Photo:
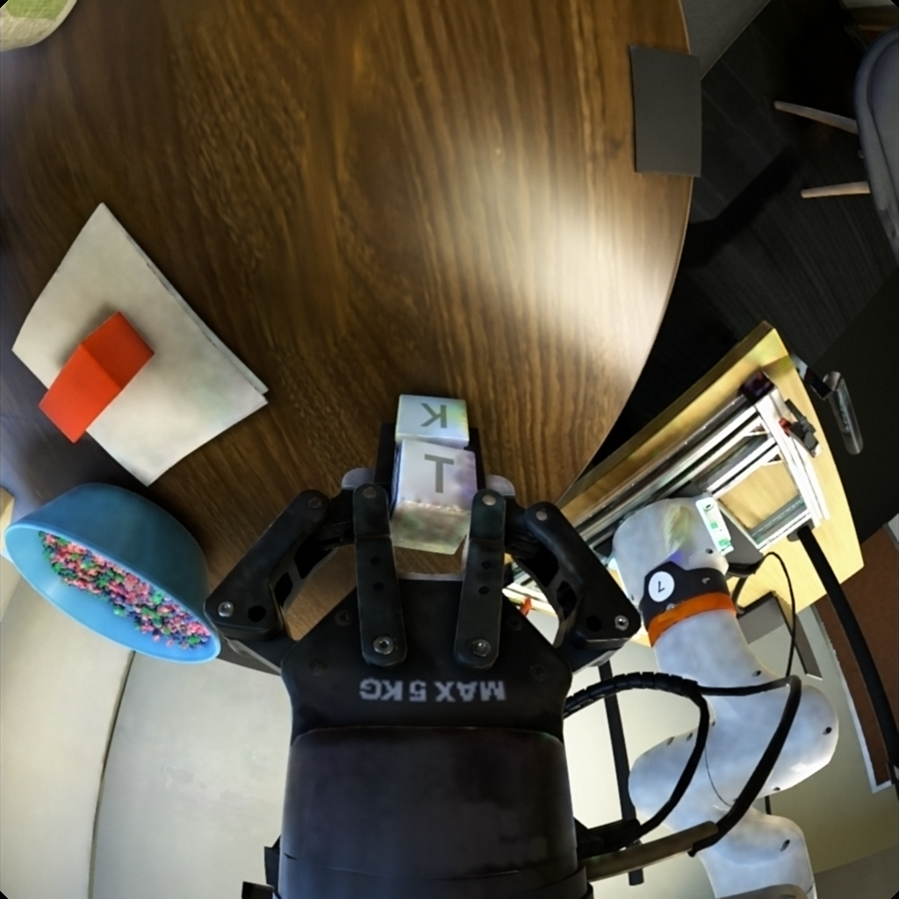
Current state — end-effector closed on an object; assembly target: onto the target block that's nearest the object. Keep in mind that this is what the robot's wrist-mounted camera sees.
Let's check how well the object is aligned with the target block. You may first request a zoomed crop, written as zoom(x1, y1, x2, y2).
zoom(350, 360, 510, 520)
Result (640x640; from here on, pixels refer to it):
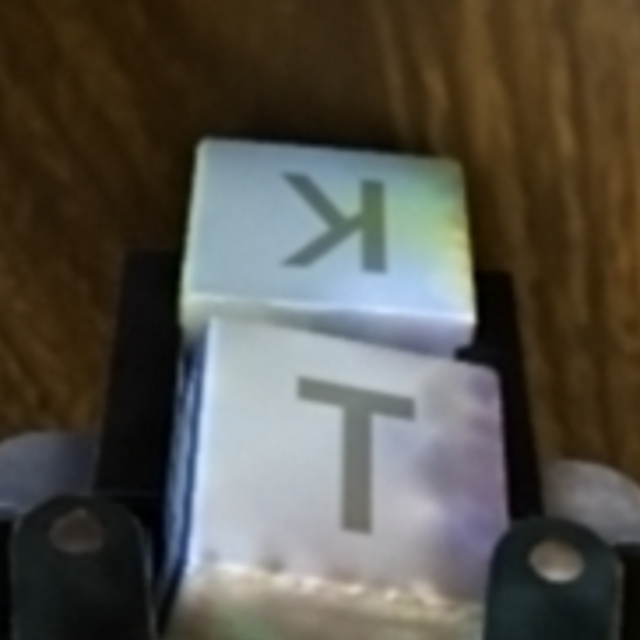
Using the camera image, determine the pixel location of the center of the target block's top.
(316, 415)
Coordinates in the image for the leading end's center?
(316, 434)
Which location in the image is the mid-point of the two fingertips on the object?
(315, 320)
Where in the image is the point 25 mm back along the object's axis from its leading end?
(312, 632)
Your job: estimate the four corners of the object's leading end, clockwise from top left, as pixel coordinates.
(209, 304), (500, 365), (409, 544), (148, 496)
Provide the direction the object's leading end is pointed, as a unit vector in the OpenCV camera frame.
[-0.01, -0.72, 0.70]
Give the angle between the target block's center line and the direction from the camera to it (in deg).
44°
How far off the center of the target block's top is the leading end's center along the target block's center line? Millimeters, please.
3 mm
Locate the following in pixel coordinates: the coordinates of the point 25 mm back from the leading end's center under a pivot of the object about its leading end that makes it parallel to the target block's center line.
(312, 621)
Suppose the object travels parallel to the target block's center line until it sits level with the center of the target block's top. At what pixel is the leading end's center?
(317, 414)
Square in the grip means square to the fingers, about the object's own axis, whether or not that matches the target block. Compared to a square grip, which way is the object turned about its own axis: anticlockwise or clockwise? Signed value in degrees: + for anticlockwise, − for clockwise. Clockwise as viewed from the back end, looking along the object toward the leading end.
-11
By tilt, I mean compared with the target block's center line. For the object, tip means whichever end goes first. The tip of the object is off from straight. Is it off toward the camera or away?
toward
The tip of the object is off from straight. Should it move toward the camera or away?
away
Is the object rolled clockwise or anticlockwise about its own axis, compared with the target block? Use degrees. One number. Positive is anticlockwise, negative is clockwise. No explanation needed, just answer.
-11
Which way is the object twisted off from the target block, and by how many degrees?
Clockwise, 11°
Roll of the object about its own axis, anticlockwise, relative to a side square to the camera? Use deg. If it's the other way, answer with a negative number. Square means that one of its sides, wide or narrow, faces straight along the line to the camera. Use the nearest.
-14
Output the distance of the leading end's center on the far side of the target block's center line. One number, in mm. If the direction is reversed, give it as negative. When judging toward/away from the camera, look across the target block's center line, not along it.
0
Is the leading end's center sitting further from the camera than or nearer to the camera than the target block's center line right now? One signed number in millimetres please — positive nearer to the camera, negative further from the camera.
0
